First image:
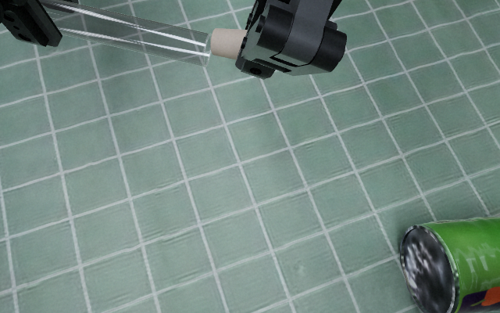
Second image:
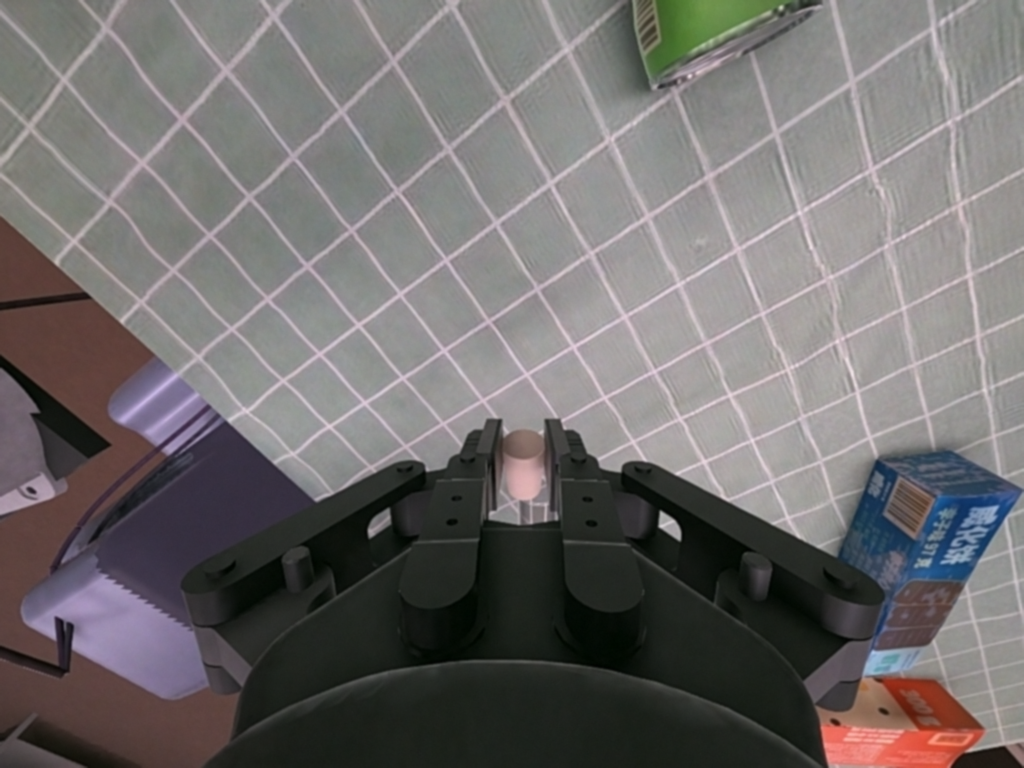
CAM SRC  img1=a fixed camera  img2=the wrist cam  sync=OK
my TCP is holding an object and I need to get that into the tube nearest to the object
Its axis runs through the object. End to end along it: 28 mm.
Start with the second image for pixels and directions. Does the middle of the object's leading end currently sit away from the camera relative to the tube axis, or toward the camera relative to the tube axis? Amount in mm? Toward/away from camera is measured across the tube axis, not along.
Toward, 0.8 mm
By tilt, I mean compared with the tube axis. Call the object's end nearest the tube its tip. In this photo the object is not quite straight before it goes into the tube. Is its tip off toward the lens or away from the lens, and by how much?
Away from the lens, 8.2°
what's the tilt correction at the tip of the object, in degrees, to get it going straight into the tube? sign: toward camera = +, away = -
+8.2°
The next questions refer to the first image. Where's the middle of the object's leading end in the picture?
(214, 41)
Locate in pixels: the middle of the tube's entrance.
(208, 50)
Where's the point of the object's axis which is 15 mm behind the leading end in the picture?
(238, 44)
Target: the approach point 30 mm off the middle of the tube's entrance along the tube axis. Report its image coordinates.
(257, 62)
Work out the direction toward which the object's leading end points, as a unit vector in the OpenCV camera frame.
[-0.97, -0.18, 0.15]
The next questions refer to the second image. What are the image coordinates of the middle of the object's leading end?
(524, 487)
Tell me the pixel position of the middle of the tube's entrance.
(538, 489)
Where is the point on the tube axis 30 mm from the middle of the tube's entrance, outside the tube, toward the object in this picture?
(538, 435)
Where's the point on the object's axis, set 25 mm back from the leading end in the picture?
(523, 448)
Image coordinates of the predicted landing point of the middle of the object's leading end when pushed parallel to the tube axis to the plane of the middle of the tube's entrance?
(524, 490)
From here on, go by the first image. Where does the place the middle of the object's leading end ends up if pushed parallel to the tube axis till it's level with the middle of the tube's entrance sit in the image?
(211, 41)
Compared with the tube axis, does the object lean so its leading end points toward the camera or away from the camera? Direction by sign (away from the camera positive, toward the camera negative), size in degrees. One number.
6.7
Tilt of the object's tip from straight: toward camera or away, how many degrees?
Away, 6.7°
